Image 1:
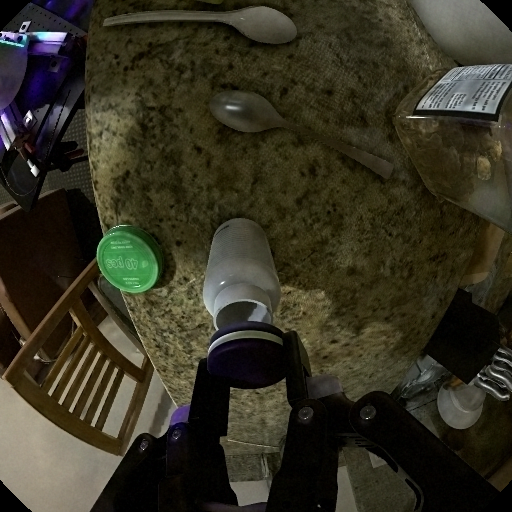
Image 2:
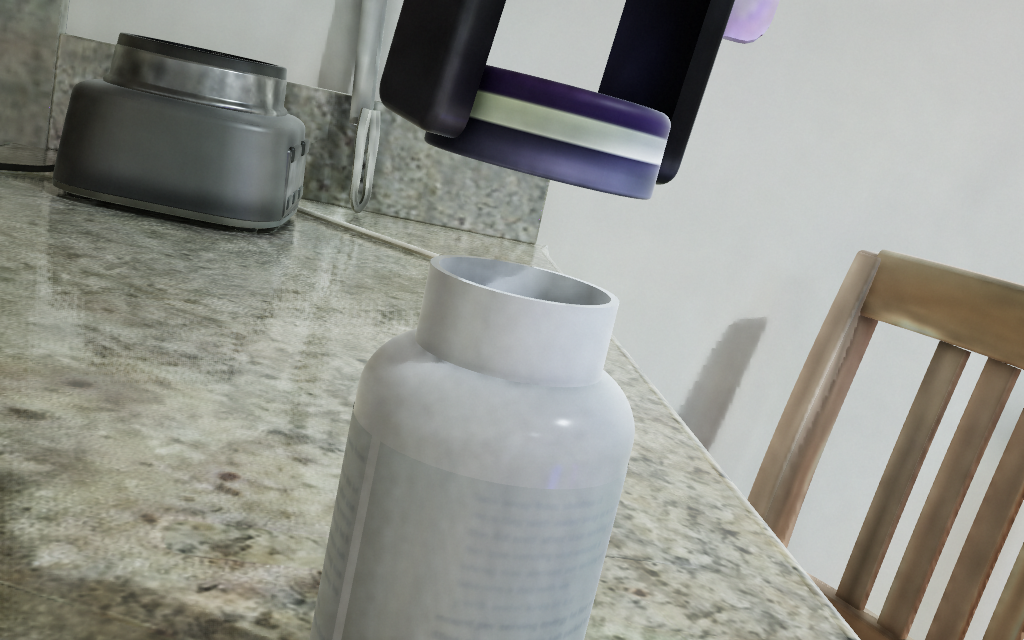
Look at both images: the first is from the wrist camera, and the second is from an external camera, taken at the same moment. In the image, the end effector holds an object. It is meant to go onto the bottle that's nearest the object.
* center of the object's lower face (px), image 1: (249, 347)
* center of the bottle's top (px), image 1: (243, 322)
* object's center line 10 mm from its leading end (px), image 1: (249, 363)
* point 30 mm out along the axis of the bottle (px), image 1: (245, 365)
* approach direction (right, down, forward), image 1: [-0.08, -0.48, 0.87]
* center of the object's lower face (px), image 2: (537, 170)
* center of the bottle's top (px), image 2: (525, 279)
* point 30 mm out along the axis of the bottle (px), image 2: (563, 110)
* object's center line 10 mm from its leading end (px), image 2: (552, 112)
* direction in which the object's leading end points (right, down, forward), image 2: [-0.25, 0.95, 0.19]
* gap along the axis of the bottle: 19.2 mm
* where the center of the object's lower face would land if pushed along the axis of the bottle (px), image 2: (513, 278)
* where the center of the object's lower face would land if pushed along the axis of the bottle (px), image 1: (247, 321)

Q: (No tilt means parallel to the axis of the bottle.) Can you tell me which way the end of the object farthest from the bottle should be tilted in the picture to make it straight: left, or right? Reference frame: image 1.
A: Right

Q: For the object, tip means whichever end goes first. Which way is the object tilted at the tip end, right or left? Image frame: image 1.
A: Right

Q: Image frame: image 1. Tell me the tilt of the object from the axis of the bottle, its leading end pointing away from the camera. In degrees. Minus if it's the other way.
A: -1
